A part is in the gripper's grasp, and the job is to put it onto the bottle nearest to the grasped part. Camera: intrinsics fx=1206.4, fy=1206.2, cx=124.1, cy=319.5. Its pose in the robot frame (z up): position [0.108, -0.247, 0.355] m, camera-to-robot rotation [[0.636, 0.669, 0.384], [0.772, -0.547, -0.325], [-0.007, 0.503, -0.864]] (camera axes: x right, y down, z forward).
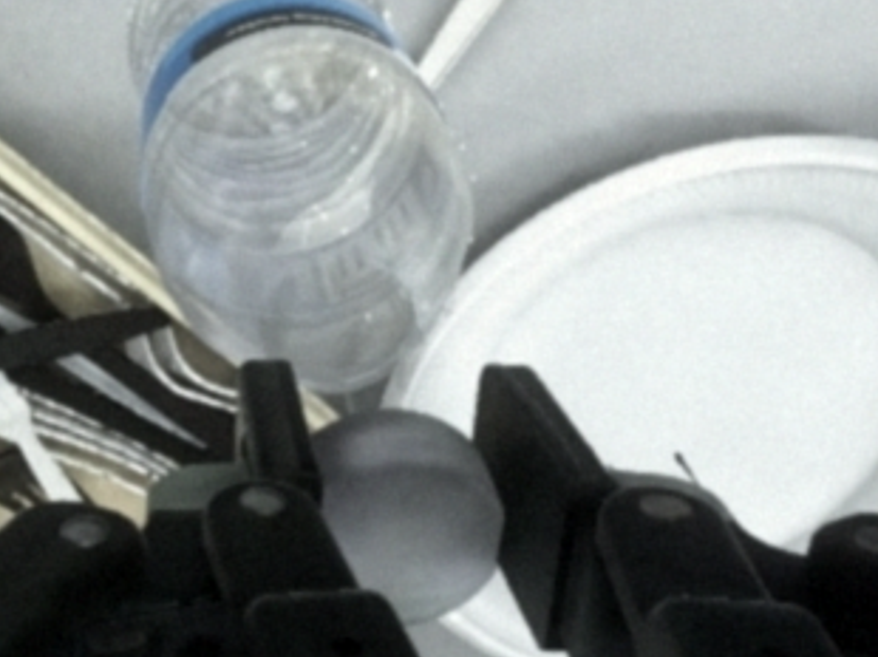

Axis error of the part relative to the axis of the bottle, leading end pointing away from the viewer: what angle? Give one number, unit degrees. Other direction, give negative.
-0.8

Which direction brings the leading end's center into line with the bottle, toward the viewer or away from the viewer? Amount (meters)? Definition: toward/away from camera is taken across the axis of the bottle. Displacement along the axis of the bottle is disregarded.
0.0062 m toward

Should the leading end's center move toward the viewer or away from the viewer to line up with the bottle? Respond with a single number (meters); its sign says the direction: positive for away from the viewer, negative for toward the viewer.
-0.0062

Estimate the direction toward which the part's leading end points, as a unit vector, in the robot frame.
[-0.01, 0.00, -1.00]

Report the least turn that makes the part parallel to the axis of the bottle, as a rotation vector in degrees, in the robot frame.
[0, -1, 0]

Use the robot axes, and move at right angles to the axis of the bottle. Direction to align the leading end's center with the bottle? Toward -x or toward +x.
-x
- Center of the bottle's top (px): [344, 357]
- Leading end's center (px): [378, 492]
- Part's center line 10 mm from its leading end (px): [392, 540]
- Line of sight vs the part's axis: 40.5°
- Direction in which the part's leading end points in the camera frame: [0.00, -0.51, 0.86]

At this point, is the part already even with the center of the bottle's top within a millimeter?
No
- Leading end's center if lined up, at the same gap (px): [373, 456]
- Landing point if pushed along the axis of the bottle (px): [350, 389]
